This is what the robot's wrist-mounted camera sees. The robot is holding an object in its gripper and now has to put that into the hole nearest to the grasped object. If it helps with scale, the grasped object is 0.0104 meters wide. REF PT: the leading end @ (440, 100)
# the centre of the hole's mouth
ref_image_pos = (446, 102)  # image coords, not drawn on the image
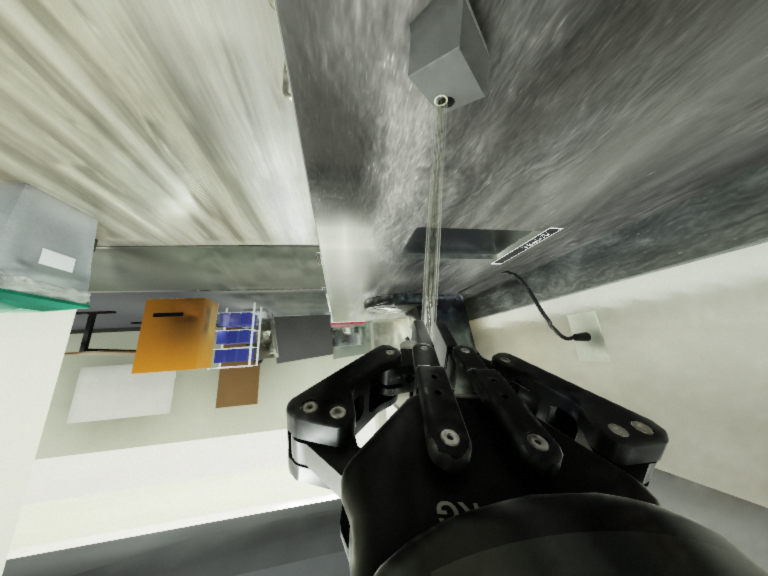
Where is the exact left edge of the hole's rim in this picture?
(438, 103)
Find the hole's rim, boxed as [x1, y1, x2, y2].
[438, 96, 454, 108]
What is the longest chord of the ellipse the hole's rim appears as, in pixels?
17
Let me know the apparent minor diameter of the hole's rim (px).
11
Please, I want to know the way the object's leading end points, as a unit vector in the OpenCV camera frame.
[0.06, -1.00, 0.05]
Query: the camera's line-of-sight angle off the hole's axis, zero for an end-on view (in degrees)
56
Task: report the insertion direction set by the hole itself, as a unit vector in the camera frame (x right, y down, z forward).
[0.06, -1.00, -0.07]
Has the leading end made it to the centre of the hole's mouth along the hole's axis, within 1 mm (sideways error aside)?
Yes
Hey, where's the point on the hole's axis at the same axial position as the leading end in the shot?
(446, 103)
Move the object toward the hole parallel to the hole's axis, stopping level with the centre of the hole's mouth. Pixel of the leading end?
(440, 99)
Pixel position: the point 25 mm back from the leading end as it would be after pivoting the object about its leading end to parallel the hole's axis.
(438, 135)
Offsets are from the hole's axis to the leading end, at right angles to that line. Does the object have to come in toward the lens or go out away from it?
out
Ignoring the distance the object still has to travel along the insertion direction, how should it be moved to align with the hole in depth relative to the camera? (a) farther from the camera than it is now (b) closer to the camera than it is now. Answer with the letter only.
a
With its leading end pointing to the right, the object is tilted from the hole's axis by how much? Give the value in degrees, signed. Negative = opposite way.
-1
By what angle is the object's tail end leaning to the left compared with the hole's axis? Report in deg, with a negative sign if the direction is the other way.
-1
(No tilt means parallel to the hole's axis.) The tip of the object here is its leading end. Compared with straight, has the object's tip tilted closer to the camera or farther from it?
Farther from the camera.
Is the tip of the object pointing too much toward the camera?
No
